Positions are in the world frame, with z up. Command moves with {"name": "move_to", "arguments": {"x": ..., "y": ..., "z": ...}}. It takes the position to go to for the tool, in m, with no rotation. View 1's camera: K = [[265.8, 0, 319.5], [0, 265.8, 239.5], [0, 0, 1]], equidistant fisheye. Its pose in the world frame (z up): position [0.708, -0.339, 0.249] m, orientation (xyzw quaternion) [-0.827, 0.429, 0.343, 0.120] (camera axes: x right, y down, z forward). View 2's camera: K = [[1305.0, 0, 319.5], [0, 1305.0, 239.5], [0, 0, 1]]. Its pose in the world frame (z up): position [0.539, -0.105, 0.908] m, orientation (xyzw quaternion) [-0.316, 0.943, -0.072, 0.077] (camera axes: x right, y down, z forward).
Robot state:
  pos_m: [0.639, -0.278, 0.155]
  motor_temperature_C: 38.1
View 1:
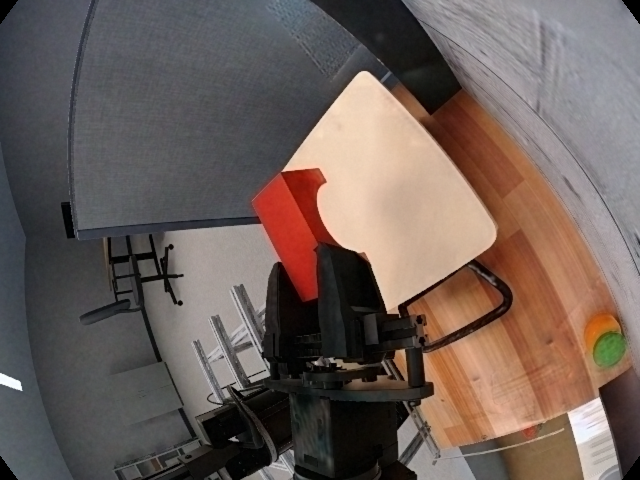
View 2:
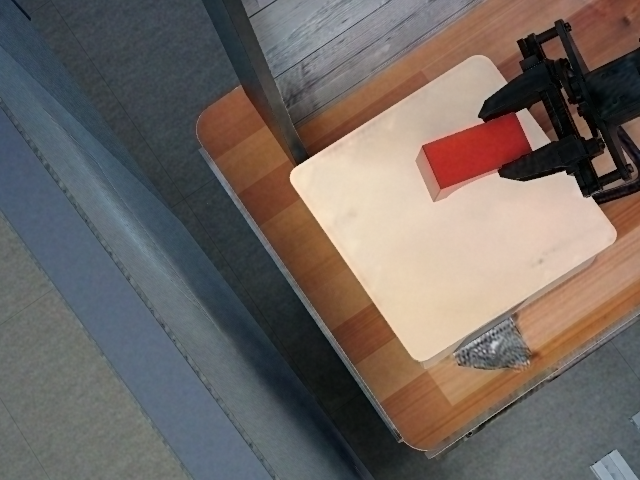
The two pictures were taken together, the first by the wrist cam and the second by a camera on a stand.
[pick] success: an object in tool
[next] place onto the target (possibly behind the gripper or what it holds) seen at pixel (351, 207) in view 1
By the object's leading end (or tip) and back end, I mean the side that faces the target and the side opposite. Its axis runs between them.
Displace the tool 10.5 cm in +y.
{"name": "move_to", "arguments": {"x": 0.639, "y": -0.173, "z": 0.155}}
